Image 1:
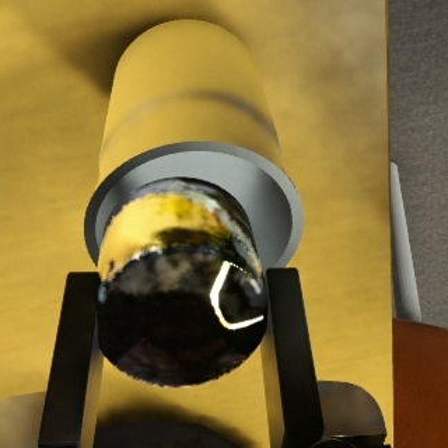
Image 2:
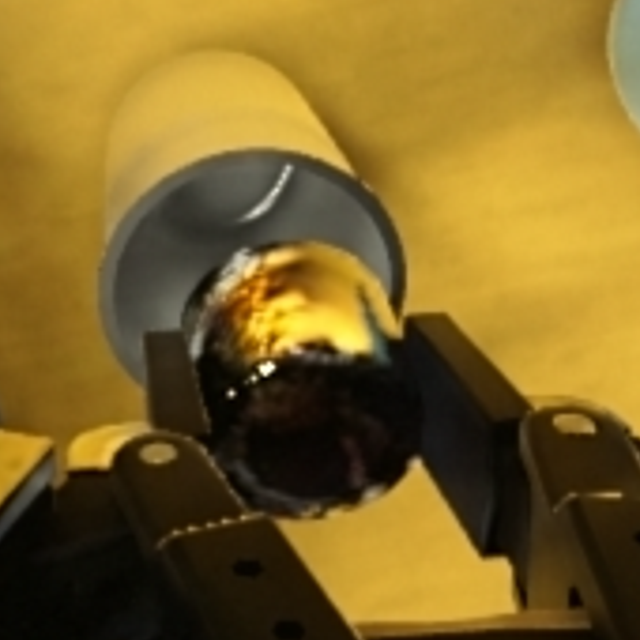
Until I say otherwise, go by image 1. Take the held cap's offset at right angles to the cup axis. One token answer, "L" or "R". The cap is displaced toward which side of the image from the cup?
L

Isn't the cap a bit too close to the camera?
Yes

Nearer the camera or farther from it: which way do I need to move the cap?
Farther from it.

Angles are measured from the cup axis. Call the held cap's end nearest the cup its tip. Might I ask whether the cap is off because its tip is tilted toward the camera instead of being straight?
No

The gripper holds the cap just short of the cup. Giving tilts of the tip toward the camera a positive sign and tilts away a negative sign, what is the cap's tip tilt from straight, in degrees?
-9°

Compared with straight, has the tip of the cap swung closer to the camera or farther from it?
farther

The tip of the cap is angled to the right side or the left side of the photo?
It is angled to the left side.

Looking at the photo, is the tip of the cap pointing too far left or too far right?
It's pointing too far left.

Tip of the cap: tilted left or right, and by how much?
Left by 2°
